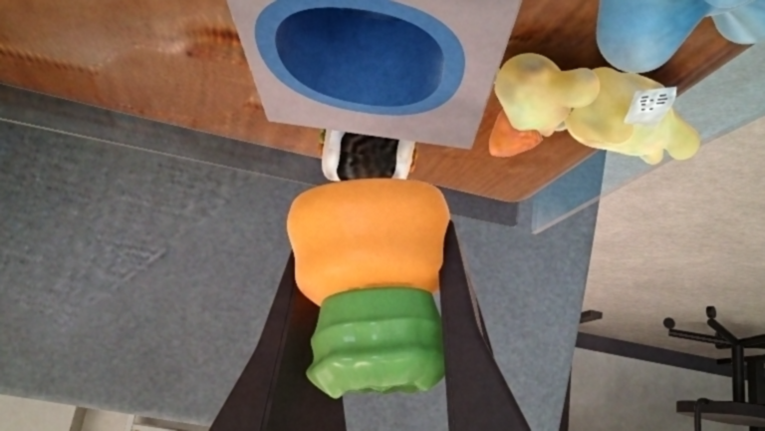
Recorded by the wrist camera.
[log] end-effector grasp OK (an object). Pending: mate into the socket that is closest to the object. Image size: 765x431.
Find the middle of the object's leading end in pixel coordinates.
[368, 205]
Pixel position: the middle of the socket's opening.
[360, 62]
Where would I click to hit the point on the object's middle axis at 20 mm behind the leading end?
[373, 289]
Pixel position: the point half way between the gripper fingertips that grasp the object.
[382, 243]
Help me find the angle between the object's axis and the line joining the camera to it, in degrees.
70.8
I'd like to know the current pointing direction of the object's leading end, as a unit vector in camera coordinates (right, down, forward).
[-0.06, -0.95, 0.31]
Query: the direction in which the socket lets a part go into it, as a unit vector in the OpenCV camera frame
[0.15, -0.94, 0.32]
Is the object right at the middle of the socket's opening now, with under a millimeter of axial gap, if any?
No
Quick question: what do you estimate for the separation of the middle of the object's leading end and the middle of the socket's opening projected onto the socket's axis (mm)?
29
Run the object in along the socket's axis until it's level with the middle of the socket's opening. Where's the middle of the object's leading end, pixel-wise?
[386, 97]
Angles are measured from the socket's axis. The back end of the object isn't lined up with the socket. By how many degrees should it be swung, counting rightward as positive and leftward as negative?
-12.2°
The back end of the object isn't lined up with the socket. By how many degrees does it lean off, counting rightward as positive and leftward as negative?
+12.2°
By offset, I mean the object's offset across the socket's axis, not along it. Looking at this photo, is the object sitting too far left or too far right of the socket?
It's sitting too far right.
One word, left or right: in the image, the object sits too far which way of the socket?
right
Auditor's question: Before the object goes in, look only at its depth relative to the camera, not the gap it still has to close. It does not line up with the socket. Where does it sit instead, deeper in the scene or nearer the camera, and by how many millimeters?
Deeper in the scene, 14 mm
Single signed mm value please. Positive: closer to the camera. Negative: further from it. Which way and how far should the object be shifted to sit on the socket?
14
